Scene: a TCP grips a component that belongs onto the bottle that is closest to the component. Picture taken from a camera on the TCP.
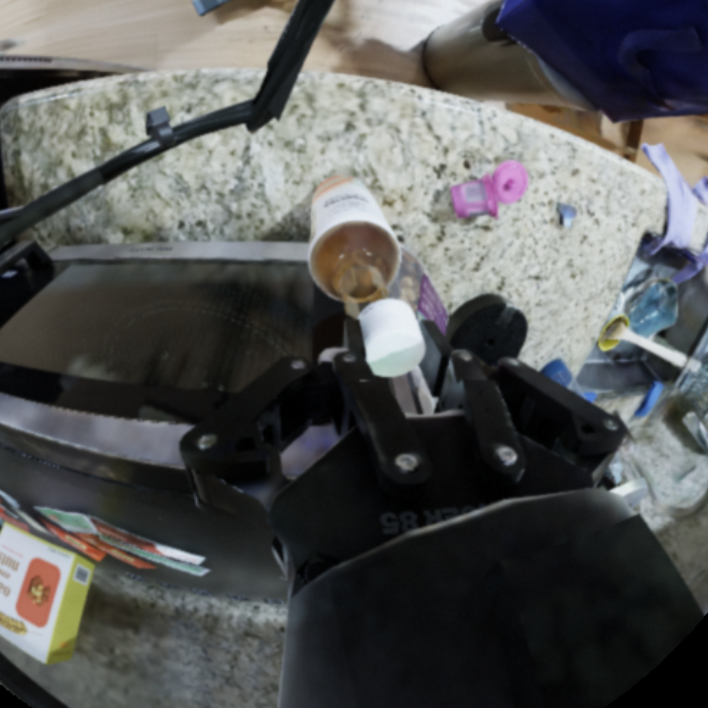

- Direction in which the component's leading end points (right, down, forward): [0.04, -0.56, 0.83]
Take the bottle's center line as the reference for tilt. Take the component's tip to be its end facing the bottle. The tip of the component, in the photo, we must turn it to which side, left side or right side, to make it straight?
left
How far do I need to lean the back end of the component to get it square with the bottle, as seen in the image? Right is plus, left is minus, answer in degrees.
4°
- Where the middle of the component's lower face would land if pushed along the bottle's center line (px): (380, 306)
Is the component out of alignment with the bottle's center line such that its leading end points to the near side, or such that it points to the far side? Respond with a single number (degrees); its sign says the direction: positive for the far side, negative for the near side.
-4
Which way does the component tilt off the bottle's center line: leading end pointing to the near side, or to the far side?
Near side
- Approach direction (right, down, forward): [-0.01, -0.49, 0.87]
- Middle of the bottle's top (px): (366, 302)
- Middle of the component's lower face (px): (385, 323)
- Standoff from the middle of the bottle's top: 16.2 mm
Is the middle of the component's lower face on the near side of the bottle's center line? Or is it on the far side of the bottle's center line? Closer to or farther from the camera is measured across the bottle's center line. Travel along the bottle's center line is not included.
Far side
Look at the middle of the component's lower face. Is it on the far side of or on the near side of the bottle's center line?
Far side
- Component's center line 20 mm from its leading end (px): (390, 350)
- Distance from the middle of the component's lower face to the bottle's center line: 8.2 mm
